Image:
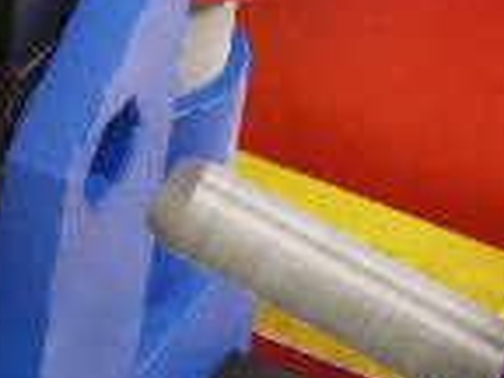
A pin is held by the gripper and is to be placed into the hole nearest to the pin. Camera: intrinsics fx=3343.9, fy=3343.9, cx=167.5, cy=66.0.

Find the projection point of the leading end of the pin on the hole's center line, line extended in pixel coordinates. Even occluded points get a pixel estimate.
(177, 182)

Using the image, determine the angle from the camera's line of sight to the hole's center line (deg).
72°

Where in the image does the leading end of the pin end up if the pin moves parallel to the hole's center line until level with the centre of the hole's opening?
(95, 163)

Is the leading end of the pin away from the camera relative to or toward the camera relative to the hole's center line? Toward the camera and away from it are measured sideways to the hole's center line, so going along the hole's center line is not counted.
toward

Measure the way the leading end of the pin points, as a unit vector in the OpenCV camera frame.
[-0.88, -0.47, 0.06]

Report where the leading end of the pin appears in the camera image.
(161, 190)

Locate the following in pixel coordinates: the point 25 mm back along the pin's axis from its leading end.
(436, 340)

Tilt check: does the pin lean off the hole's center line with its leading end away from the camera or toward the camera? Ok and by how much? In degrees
toward, 15°

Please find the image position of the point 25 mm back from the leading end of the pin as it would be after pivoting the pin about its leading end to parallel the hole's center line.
(445, 306)

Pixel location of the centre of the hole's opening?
(112, 156)

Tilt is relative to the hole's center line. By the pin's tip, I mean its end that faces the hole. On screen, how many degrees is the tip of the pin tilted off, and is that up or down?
6°, up
